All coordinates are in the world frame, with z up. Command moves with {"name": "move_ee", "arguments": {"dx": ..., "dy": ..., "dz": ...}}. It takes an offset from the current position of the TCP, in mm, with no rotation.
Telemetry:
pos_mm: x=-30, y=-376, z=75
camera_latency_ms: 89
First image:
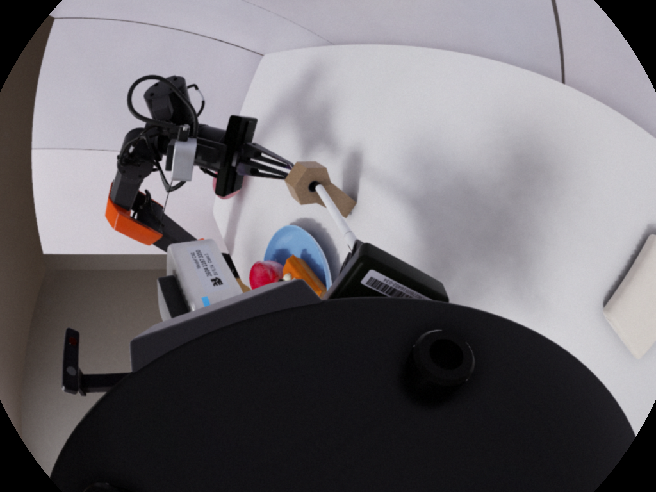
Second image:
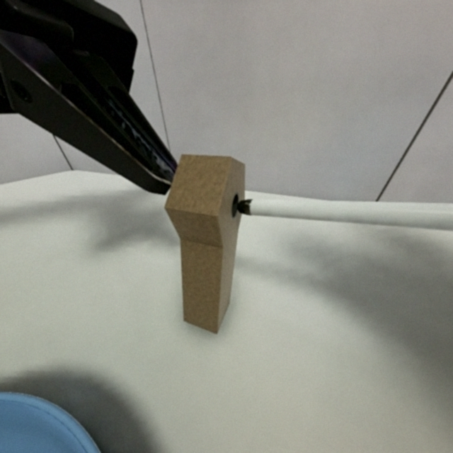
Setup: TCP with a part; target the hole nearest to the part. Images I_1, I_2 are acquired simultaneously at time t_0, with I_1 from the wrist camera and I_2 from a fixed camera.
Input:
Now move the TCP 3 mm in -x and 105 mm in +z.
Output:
{"name": "move_ee", "arguments": {"dx": -3, "dy": 0, "dz": 105}}
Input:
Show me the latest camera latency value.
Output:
89 ms
